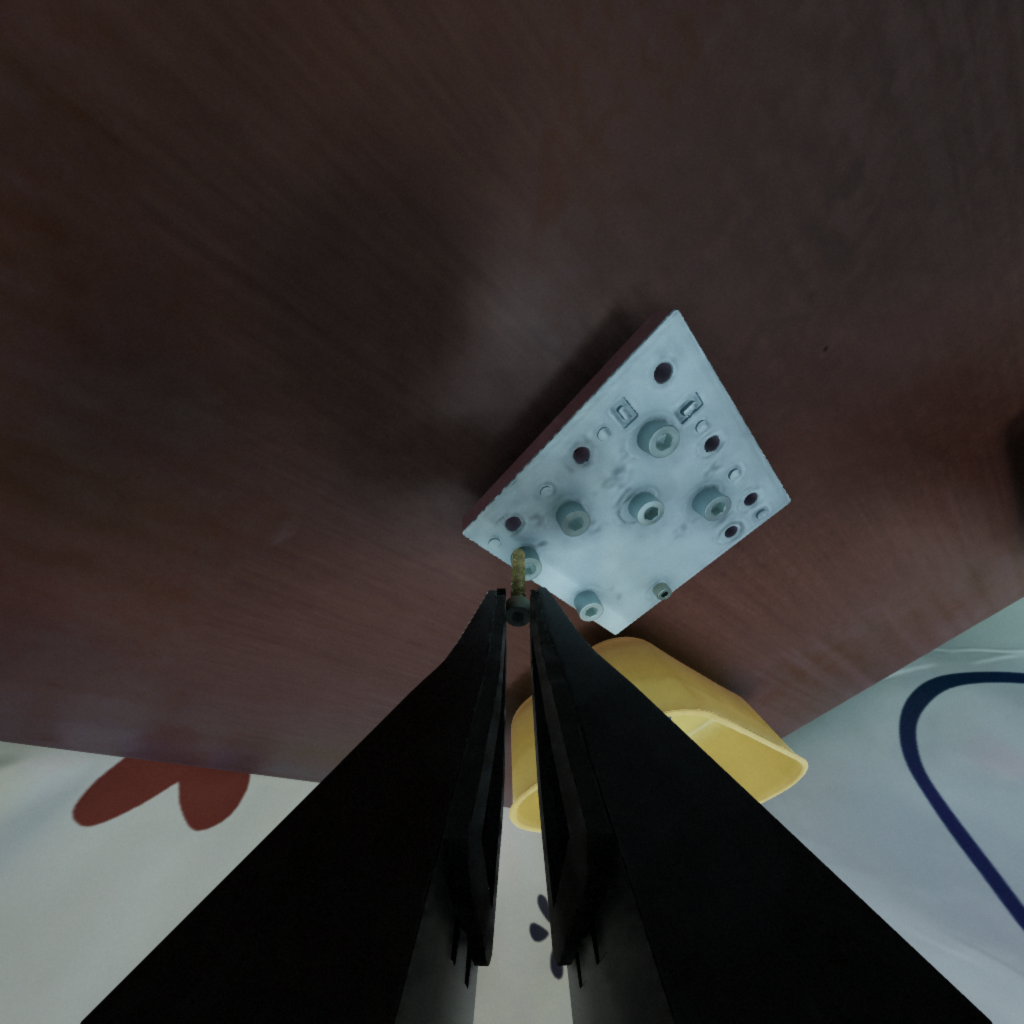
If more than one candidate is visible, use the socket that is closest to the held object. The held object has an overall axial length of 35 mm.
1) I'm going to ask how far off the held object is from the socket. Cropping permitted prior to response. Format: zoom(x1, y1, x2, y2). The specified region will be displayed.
zoom(460, 490, 600, 630)
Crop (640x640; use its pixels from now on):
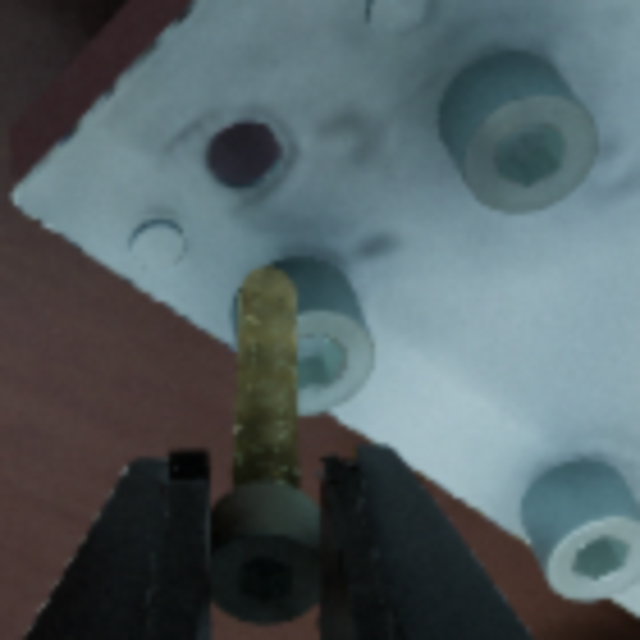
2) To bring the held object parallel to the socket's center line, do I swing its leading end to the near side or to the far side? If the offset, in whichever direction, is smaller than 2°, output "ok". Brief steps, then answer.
Leading end at [268, 283]
30 mm back along its center line: [266, 525]
If it were straight, that would be at [341, 539]
The difference has a component of 28.7 px to the near side
At about 10.26 px/mm, that's 28.7 / 10.26 = 2.8 mm
Its back end leans asin(2.8 / 30) = 5° that way, so its leading end points to the far side
Answer: near side
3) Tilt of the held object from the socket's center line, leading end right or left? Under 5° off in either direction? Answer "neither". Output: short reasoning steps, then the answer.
Leading end at [268, 283]
30 mm back along its center line: [266, 525]
If it were straight, that would be at [341, 539]
The difference has a component of 68.4 px left
At about 14.45 px/mm, that's 68.4 / 14.45 = 4.7 mm
Its back end leans asin(4.7 / 30) = 9° that way, so its leading end points right
Answer: right
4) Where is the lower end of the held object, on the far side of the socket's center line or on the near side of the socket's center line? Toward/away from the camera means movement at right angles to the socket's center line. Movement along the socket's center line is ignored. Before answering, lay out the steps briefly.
Leading end at [268, 283], socket at [244, 154]
Gap along the axis ≈ 10.4 mm
Pushed straight in, it lands at [249, 218]
Its miss has a component of 62.2 px to the far side
Scale that way ≈ 8.98 px/mm
Offset = 62.2 / 8.98 = 6.9 mm
Answer: far side
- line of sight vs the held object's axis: 33°
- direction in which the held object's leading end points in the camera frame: [0.02, -0.44, 0.90]
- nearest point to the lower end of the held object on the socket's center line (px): [263, 217]
